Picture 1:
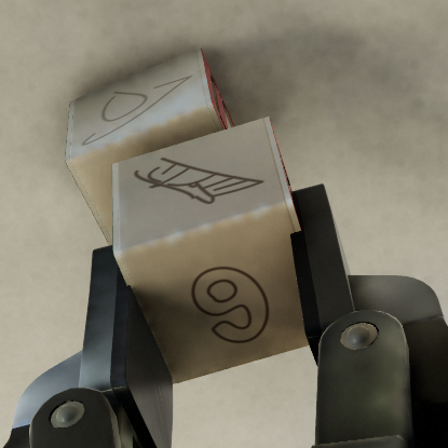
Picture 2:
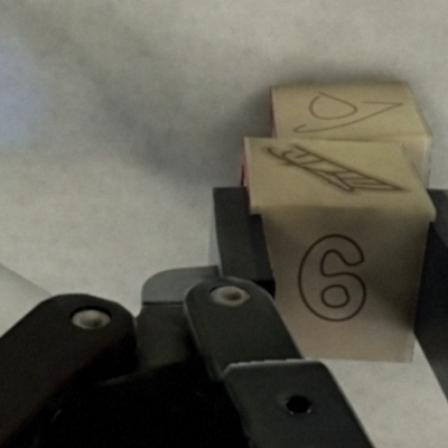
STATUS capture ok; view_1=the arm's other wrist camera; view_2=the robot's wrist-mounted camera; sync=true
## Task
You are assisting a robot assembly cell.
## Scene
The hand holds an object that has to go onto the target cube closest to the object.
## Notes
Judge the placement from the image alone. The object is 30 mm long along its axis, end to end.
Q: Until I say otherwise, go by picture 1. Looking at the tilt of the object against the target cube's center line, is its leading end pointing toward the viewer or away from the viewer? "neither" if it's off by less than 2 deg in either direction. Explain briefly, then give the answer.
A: If it were straight, the object would be seen about 28° from end-on
It's seen about 32° from end-on
Its back end leans 32 - 28 = 4° away from the viewer, so its leading end points toward the viewer
=> toward

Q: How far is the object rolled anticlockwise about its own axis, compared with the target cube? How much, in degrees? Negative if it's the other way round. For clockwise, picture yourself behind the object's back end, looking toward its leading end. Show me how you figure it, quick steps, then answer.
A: Across its leading end, its midline runs from [138, 227] to [289, 182]
Matched to the target cube, that would run from [140, 232] to [287, 177]
So it's rolled about 5° clockwise
=> -5

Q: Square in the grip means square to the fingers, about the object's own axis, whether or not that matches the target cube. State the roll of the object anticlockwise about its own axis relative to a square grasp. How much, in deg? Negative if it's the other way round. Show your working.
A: Across its leading end, its midline runs from [138, 227] to [289, 182]
Square in the fingers, that would run from [138, 228] to [289, 181]
So it's rolled about 1° clockwise
=> -1
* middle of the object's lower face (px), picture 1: [213, 205]
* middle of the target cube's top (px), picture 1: [169, 196]
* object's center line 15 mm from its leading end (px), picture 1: [220, 249]
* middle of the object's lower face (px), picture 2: [314, 209]
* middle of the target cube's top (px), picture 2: [351, 205]
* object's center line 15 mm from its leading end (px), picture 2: [323, 245]
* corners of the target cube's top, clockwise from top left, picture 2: [276, 139], [433, 135], [421, 266], [276, 268]
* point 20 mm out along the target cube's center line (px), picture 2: [364, 258]
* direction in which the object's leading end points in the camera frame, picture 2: [0.06, -0.42, 0.91]
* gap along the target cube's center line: 5.6 mm
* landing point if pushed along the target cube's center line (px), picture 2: [312, 195]
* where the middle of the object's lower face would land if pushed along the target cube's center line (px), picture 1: [211, 191]

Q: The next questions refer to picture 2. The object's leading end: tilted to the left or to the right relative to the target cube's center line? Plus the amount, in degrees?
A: 2 deg left
